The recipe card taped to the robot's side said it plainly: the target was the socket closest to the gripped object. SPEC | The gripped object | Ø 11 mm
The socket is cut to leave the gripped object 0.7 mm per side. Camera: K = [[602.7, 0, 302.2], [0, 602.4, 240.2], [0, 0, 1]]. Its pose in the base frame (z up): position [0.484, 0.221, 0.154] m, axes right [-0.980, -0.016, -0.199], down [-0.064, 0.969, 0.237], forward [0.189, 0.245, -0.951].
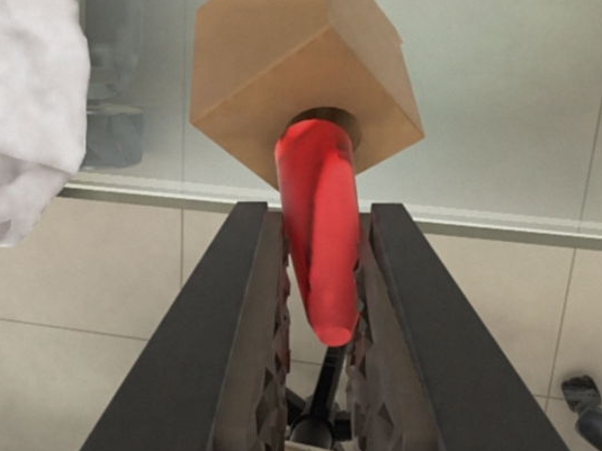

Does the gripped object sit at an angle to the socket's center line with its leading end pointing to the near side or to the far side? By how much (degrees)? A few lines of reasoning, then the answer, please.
Leading end at (313, 151)
30 mm back along its center line: (333, 320)
If it were straight, that would be at (334, 339)
The difference has a component of 16.8 px to the near side
At about 4.22 px/mm, that's 16.8 / 4.22 = 4.0 mm
Its tail end leans asin(4.0 / 30) = 8° that way, so its leading end points to the far side
Final answer: 8° to the far side
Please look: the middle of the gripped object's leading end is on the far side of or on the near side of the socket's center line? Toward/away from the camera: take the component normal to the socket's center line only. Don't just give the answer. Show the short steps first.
Leading end at (313, 151), socket at (322, 137)
Gap along the axis ≈ 5.9 mm
Pushed straight in, it lands at (310, 124)
Its miss has a component of 15.1 px to the near side
Scale that way ≈ 4.87 px/mm
Offset = 15.1 / 4.87 = 3.1 mm
Final answer: Near side
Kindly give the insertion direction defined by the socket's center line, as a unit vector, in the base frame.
[0.23, -0.63, -0.74]
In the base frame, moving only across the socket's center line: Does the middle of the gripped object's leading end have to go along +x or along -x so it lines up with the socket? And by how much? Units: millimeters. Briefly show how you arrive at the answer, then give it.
Move right ≈ 1.6 mm, along [-0.97, -0.14, -0.18]
Move to the far side ≈ 3.1 mm, along [0.01, 0.76, -0.65]
x: 1.6 × -0.97 + 3.1 × 0.01 = -1.5 mm
Final answer: 1.5 mm -x
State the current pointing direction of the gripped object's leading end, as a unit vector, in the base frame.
[0.24, -0.52, -0.82]
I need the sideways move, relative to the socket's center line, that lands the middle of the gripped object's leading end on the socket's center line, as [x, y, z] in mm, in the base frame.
[-1.5, 2.1, -2.3]
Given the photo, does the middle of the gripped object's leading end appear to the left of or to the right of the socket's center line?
Left
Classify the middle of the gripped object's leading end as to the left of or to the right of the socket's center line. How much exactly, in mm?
1.6 mm left
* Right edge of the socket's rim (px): (362, 132)
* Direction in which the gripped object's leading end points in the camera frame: [-0.06, -0.72, 0.70]
